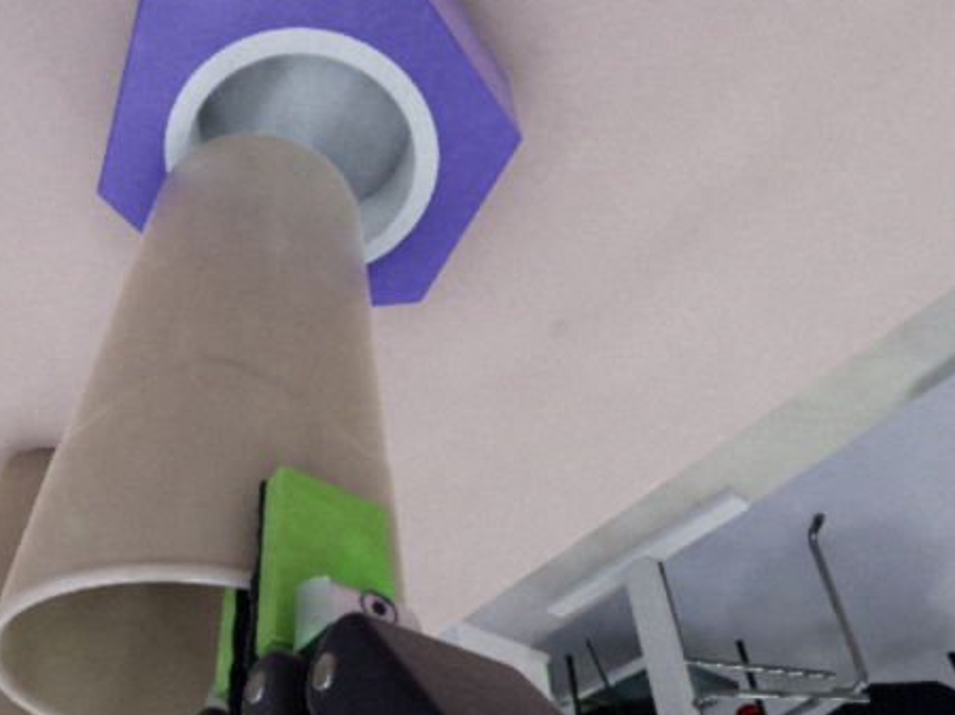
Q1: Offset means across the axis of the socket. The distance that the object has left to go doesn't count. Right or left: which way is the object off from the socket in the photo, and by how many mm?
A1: Left, 11 mm
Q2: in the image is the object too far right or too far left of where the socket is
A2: too far left
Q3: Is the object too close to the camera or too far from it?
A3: Too far
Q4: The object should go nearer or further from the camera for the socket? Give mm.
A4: Nearer, 21 mm.
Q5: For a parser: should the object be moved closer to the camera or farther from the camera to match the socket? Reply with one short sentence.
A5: It should be moved closer to the camera.
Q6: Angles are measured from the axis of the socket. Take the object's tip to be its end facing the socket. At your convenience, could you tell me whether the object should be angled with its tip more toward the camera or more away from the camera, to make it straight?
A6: Away
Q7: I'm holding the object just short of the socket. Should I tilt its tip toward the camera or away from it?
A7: Away from the camera.
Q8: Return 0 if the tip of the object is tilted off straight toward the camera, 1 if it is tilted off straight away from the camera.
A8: 0
